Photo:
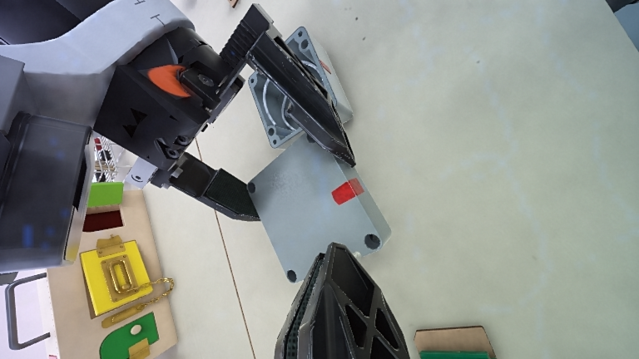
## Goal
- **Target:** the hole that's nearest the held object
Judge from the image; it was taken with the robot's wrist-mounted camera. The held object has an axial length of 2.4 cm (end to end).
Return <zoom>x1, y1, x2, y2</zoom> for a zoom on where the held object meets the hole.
<zoom>310, 200, 410, 300</zoom>
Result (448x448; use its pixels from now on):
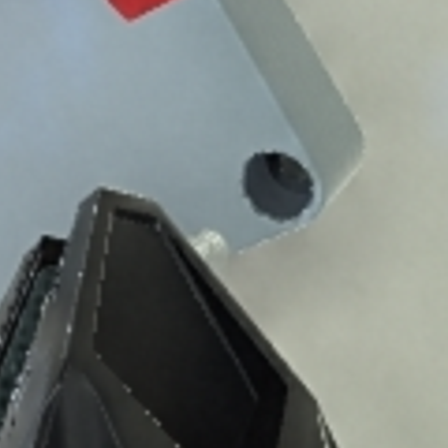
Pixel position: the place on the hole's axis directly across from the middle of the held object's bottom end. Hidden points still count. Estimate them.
[218, 252]
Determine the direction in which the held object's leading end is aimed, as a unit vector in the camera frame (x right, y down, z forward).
[0.63, 0.00, 0.78]
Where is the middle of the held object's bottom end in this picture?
[213, 248]
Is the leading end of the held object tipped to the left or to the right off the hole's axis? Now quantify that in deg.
Unclear from this view: somewhere between 10 degrees left and 40 degrees right. I'd look again from closer, or from another side.
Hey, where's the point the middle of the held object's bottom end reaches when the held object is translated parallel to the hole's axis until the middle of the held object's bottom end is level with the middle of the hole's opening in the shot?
[272, 183]
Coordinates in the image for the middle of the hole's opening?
[276, 186]
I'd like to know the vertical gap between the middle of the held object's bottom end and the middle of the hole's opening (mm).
20.6
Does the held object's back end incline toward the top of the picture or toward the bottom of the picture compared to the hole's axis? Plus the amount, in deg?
Hard to tell from this view: somewhere between 33 degrees up and 19 degrees down. I'd look again from closer, or from another side.
